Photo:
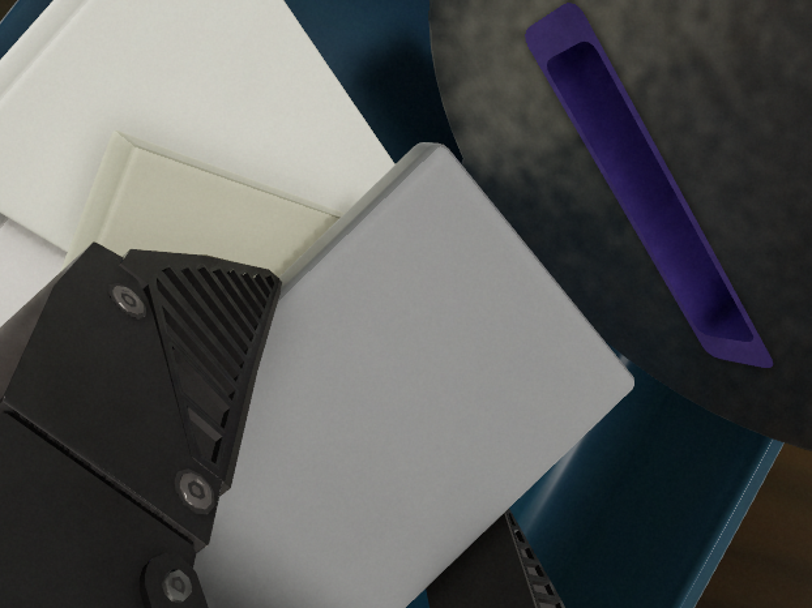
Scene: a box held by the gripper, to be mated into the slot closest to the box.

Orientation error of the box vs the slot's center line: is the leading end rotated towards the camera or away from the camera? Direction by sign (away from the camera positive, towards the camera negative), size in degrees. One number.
-12

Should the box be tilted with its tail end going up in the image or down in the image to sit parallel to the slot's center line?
Up

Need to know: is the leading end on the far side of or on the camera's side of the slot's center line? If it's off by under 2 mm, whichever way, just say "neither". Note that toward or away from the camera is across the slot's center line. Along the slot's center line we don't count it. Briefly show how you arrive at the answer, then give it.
Leading end at (538, 267), slot at (652, 206)
Gap along the axis ≈ 27.8 mm
Pushed straight in, it lands at (618, 197)
Its miss has a component of 19.0 px away from the camera
Scale that way ≈ 2.45 px/mm
Offset = 19.0 / 2.45 = 7.8 mm
So: Far side

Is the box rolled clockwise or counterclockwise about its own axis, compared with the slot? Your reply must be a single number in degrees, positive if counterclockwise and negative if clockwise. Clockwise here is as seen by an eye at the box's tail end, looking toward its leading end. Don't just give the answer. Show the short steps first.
Across its leading end, its midline runs from (432, 138) to (623, 372)
Matched to the slot, that would run from (428, 138) to (631, 377)
So it's rolled about 5° clockwise
So: -5
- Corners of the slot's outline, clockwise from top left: (542, 62), (589, 37), (757, 343), (700, 334)
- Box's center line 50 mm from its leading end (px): (385, 414)
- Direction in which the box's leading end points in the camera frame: [0.72, -0.69, 0.00]
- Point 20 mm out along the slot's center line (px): (592, 258)
